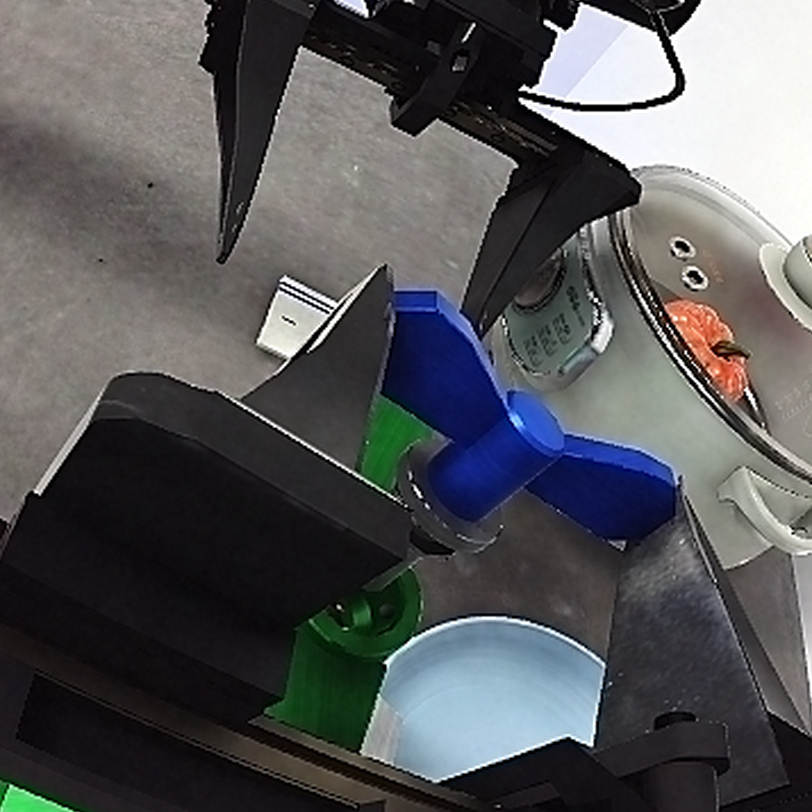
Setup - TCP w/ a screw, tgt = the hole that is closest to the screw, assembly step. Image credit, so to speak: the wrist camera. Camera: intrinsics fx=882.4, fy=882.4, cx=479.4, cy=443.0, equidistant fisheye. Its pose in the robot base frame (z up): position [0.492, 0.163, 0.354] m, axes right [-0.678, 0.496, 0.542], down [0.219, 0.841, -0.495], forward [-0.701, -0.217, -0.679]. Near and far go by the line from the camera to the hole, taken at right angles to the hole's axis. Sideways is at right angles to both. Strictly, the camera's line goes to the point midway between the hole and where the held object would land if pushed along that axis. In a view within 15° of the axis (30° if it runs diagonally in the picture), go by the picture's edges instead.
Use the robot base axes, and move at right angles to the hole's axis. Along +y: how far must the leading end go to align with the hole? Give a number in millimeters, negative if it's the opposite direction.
+3.0
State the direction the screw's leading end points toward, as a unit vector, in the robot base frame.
[0.26, 0.05, -0.96]
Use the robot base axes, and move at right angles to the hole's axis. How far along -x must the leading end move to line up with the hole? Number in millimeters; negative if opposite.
+0.8
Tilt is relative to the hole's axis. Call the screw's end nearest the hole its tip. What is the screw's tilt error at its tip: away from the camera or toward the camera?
The tip is off by 16° toward the camera.
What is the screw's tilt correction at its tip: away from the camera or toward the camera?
The tip needs 16° away from the camera.
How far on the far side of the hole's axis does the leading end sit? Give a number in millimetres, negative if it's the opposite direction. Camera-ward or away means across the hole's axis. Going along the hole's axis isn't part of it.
0.0
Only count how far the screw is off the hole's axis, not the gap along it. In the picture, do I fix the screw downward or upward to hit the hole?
Fix it downward in the picture.
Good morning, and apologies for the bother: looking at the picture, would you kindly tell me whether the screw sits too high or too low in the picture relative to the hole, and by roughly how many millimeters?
Too high, by 3.2 mm
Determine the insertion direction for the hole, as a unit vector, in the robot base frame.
[0.00, 0.00, -1.00]
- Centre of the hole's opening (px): [361, 588]
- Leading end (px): [359, 569]
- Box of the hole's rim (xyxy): [317, 545, 403, 633]
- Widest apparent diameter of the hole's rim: 95 px
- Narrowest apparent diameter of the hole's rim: 77 px
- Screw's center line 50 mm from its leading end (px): [529, 427]
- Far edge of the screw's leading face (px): [373, 558]
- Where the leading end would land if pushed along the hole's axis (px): [351, 577]
